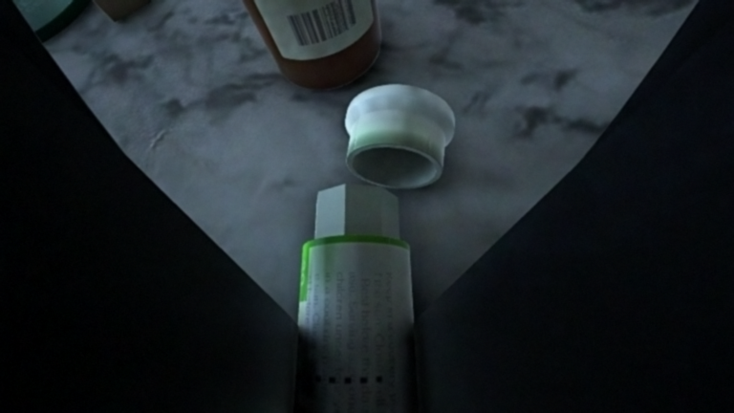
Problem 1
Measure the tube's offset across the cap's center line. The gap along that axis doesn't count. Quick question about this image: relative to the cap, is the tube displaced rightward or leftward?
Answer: It's displaced leftward.

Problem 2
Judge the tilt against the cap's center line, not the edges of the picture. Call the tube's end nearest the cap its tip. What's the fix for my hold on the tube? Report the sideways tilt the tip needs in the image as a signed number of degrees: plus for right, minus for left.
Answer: 9°
